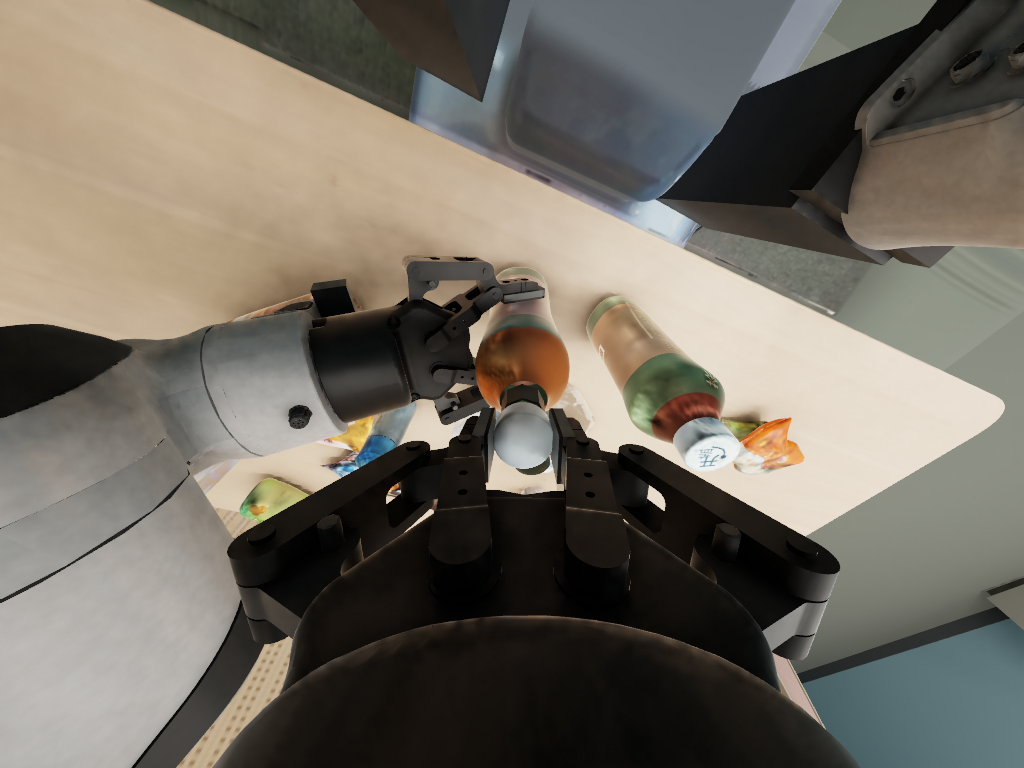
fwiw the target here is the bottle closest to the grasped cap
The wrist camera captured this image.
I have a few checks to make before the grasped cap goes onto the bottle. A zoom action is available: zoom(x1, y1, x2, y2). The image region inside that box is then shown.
zoom(480, 380, 580, 480)
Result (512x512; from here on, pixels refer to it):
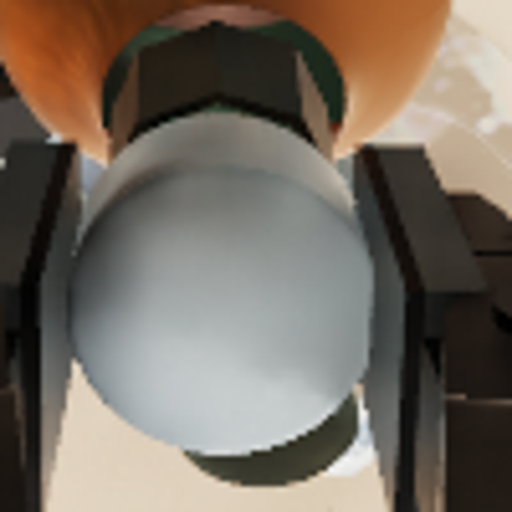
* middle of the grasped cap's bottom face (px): (219, 246)
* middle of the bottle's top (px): (221, 185)
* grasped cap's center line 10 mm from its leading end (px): (221, 285)
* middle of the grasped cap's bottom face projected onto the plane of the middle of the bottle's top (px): (218, 209)
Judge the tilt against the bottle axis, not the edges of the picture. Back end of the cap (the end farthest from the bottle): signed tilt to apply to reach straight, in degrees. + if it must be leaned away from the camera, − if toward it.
19°
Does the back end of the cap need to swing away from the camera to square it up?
Yes
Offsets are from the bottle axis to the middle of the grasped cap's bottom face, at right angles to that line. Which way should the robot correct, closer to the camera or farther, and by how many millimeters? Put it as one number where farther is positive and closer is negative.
-3.3 mm
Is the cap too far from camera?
Yes
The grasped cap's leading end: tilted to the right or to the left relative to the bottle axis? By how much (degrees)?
0 deg
